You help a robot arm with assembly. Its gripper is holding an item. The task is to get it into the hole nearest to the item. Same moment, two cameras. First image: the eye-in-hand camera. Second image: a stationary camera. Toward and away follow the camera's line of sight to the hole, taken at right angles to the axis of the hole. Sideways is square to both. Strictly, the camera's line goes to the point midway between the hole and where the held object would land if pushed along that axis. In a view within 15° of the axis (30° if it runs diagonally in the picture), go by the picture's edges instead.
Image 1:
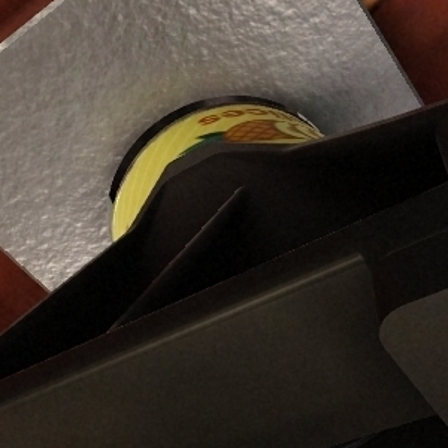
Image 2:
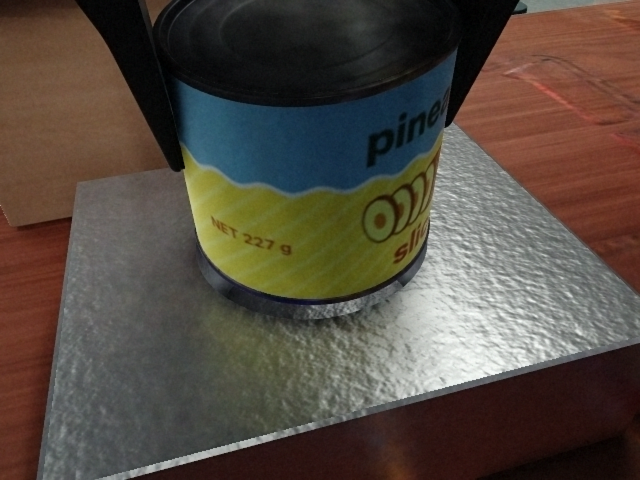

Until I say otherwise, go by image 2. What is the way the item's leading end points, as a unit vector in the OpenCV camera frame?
[0.00, 0.72, 0.70]
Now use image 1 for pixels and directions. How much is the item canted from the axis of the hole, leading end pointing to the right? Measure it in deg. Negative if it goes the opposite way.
-6
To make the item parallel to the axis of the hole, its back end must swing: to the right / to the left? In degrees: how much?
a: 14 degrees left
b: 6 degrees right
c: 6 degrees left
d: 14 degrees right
c
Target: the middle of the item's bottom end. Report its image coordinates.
[233, 219]
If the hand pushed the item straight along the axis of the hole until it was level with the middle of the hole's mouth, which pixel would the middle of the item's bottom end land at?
[227, 208]
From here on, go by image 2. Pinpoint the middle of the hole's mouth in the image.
[311, 234]
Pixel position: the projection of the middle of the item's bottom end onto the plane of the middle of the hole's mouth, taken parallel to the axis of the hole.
[313, 234]
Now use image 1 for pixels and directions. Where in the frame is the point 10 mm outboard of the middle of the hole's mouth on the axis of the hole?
[236, 226]
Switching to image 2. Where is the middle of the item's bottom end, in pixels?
[312, 215]
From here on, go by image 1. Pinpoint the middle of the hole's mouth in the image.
[228, 209]
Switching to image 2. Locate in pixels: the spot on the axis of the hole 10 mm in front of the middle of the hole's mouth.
[310, 206]
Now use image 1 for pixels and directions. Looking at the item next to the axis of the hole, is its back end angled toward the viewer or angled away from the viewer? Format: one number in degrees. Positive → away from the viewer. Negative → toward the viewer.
-1
